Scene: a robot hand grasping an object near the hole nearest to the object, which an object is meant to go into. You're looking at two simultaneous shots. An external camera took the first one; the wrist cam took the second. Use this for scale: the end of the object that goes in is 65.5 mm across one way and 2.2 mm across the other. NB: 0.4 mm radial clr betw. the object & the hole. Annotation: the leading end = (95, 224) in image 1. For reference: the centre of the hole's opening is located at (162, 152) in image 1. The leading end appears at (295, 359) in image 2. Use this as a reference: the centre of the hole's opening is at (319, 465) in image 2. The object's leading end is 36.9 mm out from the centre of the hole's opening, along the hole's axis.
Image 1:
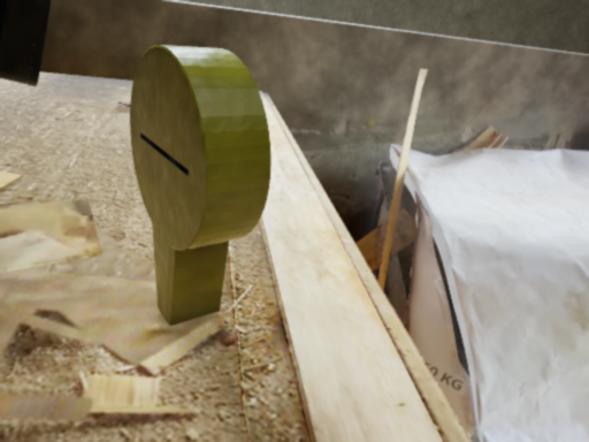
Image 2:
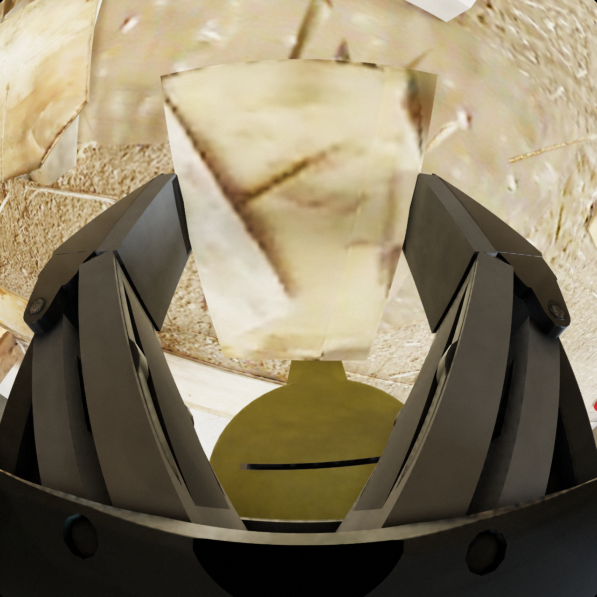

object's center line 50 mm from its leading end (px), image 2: (297, 248)
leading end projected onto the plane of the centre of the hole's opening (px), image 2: (305, 408)

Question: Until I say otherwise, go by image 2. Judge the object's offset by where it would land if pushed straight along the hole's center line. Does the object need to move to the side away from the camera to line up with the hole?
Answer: No

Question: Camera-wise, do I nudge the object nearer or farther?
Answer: nearer
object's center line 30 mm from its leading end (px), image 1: (26, 231)
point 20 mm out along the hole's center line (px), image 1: (123, 155)
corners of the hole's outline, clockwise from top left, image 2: (247, 463), (393, 454), (394, 460), (246, 469)
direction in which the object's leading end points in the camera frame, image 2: [-0.02, 0.83, 0.56]
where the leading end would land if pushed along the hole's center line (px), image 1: (166, 213)
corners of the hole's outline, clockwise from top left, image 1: (140, 132), (188, 170), (188, 176), (140, 137)

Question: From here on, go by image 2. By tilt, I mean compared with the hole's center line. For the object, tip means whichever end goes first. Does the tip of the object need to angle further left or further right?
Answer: Further right

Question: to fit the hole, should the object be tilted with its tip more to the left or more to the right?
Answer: right
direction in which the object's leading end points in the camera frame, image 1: [0.88, -0.10, 0.46]
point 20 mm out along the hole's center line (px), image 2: (316, 446)
